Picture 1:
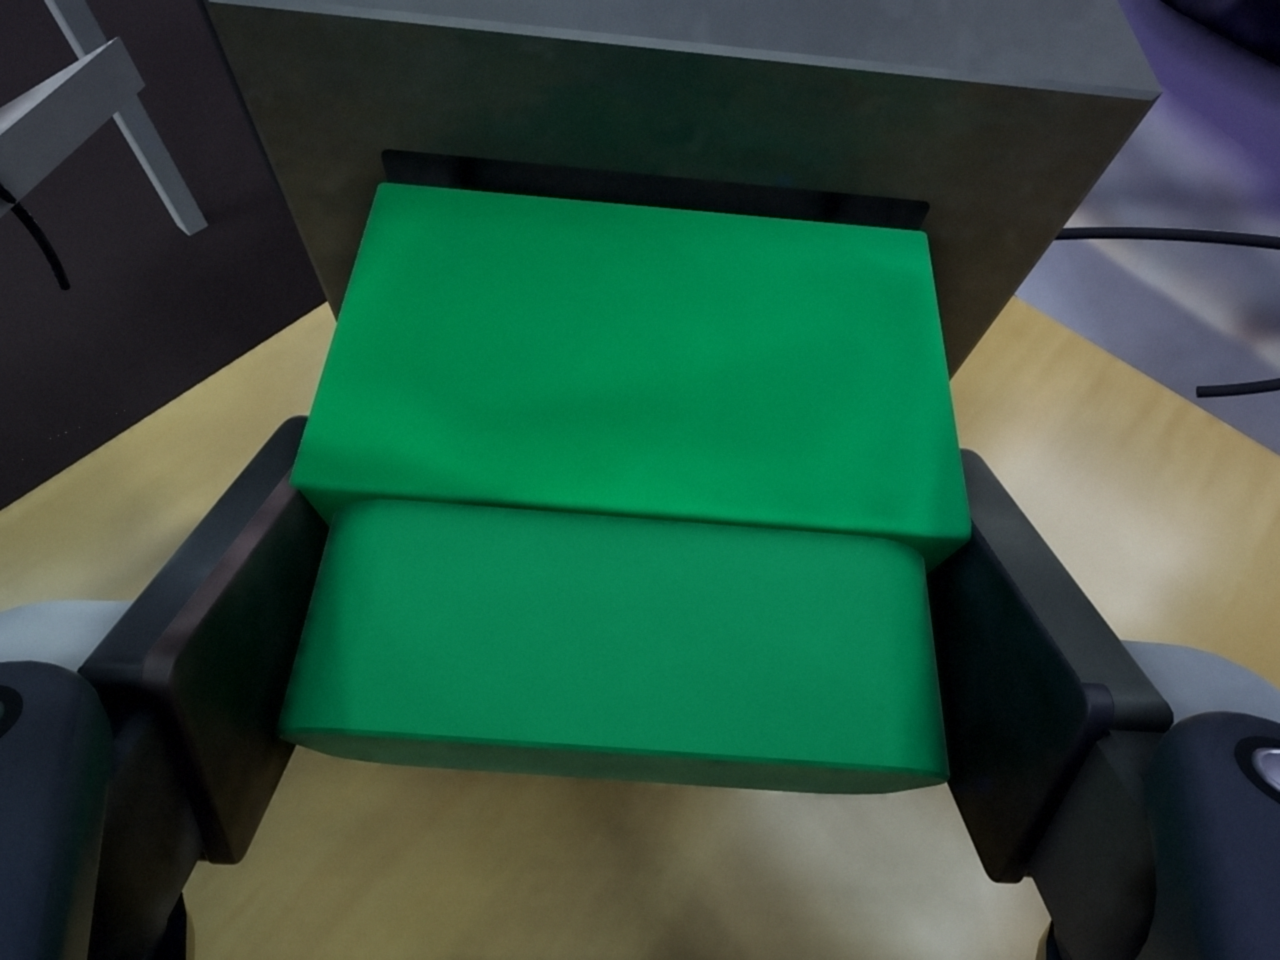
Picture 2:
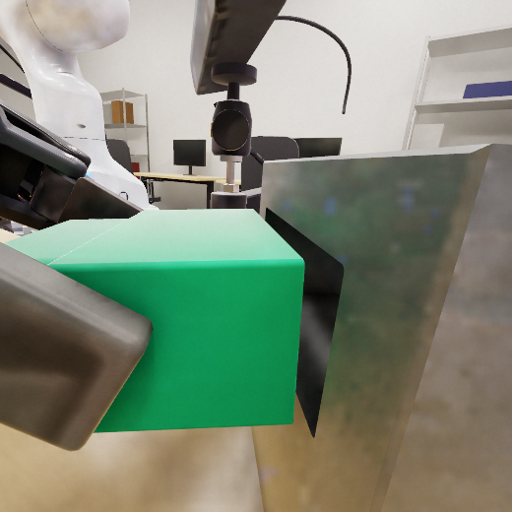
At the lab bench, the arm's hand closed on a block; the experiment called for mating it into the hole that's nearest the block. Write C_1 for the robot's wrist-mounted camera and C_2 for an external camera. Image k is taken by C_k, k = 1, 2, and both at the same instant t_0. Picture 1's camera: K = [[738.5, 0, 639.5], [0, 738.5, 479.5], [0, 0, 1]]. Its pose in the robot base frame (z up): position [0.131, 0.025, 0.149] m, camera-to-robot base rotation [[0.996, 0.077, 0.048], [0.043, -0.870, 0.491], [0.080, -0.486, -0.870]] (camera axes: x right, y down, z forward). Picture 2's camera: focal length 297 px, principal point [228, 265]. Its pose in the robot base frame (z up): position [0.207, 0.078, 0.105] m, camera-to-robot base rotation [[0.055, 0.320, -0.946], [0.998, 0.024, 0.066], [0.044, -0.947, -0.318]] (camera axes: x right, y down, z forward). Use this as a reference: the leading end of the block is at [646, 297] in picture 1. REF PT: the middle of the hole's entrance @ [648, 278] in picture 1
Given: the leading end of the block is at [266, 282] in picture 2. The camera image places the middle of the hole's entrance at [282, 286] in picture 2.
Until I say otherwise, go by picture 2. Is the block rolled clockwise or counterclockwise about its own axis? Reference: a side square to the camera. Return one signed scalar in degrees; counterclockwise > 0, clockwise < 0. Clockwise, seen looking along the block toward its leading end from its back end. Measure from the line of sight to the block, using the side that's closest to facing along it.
-21.3
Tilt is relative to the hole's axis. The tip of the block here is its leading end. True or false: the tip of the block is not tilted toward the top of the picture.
False
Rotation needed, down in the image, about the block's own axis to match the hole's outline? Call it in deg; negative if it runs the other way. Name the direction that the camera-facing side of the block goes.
0.9
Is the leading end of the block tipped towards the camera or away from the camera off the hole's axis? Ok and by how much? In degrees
1.7° towards
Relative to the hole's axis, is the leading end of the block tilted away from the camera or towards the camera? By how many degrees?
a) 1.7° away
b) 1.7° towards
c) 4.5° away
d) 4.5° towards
b
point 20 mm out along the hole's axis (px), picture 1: [642, 398]
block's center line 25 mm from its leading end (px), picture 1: [634, 465]
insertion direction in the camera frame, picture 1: [0.04, -0.87, 0.49]
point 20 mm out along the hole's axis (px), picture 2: [206, 284]
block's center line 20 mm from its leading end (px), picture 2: [190, 284]
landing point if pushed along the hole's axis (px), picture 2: [282, 282]
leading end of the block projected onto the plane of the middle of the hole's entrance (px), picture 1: [647, 273]
